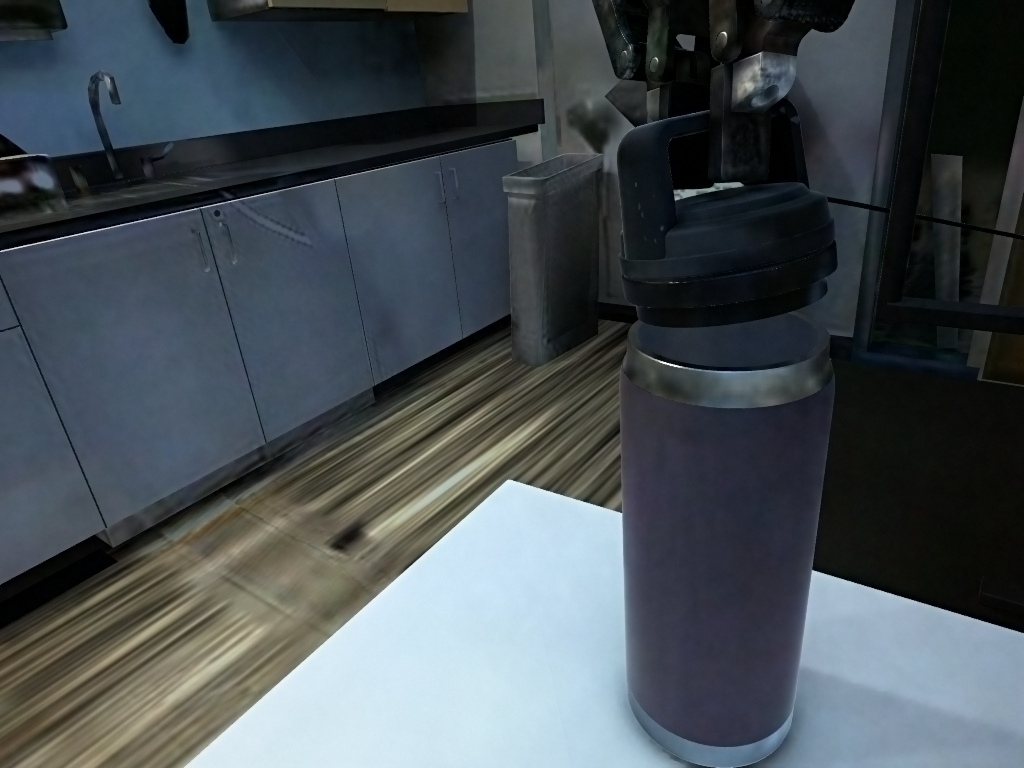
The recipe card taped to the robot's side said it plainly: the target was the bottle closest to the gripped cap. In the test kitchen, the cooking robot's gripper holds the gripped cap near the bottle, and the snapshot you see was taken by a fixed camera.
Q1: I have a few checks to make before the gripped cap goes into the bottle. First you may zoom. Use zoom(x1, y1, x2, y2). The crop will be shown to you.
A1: zoom(540, 100, 930, 490)
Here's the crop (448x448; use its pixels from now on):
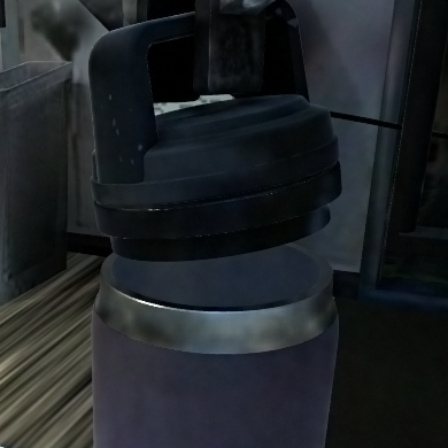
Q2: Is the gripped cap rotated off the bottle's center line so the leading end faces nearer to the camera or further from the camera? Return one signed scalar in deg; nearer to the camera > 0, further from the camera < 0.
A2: 5
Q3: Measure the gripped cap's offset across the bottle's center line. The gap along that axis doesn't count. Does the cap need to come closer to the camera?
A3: No.
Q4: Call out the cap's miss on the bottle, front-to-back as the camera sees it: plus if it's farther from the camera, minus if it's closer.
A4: -8.8 mm
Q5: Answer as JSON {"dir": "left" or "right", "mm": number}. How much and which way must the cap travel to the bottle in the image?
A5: {"dir": "left", "mm": 0.7}
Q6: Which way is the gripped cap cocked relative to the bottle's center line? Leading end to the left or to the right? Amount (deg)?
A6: right, 9 degrees
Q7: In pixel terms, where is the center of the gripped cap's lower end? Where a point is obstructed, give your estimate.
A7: (216, 230)
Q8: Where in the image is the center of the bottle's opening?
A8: (212, 266)
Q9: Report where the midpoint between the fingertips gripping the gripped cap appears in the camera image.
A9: (195, 100)
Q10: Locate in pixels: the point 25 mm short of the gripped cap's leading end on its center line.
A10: (207, 156)
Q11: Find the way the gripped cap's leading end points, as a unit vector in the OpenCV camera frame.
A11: [0.21, 0.93, 0.29]
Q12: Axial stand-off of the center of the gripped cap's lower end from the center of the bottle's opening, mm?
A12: 16.3 mm
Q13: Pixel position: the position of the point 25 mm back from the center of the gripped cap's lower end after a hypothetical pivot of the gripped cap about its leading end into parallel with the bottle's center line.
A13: (219, 156)
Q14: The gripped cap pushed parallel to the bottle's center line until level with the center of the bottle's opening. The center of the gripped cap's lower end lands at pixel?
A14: (213, 275)
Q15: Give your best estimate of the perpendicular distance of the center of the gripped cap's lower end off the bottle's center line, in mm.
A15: 8.8 mm
